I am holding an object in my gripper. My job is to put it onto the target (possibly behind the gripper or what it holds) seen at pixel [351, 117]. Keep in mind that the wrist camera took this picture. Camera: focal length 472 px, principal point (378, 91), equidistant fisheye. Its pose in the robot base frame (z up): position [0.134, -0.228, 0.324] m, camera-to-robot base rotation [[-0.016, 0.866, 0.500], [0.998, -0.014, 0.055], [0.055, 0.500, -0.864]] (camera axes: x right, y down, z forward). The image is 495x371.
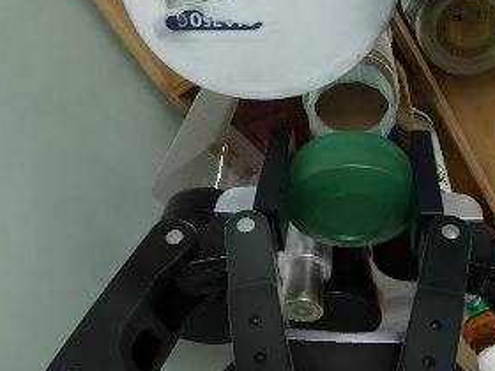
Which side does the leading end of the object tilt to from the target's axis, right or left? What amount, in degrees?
0°
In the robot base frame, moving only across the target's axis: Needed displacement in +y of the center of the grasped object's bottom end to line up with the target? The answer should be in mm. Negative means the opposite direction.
1
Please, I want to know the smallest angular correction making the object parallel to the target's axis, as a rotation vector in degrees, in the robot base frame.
[0, -7, 0]
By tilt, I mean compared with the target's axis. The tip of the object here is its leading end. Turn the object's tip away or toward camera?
away
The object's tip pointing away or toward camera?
toward
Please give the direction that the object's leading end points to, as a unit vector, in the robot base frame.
[-0.13, 0.00, -0.99]
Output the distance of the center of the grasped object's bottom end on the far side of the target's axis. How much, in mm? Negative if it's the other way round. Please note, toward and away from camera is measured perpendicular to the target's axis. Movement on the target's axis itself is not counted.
0
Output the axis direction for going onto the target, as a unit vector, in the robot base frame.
[0.00, 0.00, -1.00]
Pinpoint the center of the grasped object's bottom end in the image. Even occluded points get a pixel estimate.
(350, 174)
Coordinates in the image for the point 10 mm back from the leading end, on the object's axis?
(351, 198)
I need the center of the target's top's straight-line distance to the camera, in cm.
18.4 cm
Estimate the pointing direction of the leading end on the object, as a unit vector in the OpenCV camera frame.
[-0.05, -0.61, 0.79]
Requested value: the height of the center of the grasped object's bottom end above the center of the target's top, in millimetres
35
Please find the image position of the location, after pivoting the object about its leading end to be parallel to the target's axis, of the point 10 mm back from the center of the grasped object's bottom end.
(351, 195)
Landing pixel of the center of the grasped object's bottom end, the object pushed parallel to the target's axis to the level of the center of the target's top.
(350, 116)
